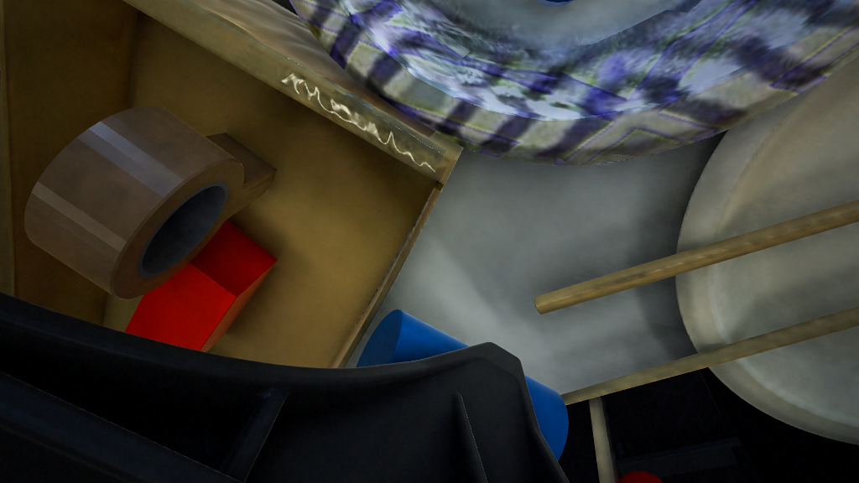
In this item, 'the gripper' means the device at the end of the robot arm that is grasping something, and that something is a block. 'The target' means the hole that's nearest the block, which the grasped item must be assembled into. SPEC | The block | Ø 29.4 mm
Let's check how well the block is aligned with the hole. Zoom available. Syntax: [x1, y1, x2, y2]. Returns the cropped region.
[0, 0, 440, 440]
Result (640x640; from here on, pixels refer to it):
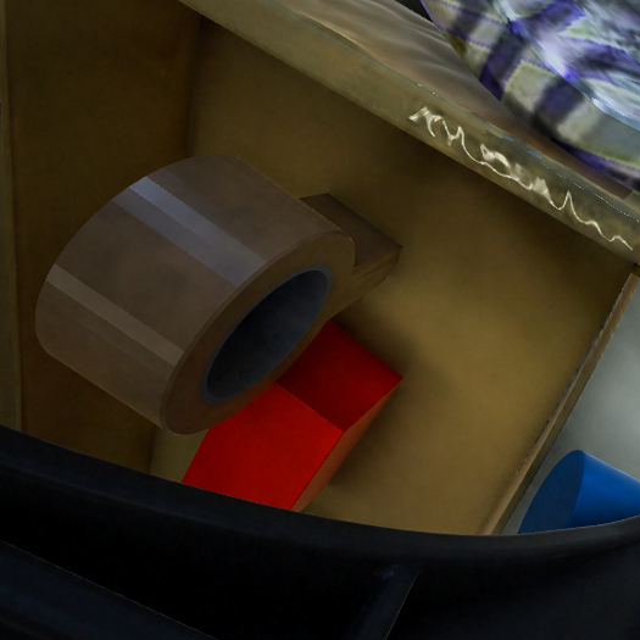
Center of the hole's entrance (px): (271, 333)
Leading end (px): (544, 517)
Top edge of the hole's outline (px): (325, 274)
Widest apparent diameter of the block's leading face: 159 px
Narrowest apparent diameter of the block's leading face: 43 px
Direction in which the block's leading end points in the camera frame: [-0.83, -0.48, -0.27]
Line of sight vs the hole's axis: 72°
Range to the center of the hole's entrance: 13.9 cm
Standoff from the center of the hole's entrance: 63.0 mm
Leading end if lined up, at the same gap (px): (538, 517)
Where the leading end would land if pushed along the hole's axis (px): (264, 324)
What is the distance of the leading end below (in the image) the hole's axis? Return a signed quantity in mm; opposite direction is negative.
-0.6
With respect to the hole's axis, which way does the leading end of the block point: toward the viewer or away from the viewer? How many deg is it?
8° toward
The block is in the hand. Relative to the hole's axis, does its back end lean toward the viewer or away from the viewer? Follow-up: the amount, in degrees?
8° away
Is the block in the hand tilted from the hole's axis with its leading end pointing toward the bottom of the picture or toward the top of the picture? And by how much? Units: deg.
8° down
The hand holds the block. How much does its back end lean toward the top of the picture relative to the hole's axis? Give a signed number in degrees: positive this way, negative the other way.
8
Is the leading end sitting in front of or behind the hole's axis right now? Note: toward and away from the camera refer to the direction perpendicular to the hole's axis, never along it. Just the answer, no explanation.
In front
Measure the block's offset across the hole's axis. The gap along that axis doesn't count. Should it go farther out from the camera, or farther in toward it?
Farther out from the camera, 6.3 mm.
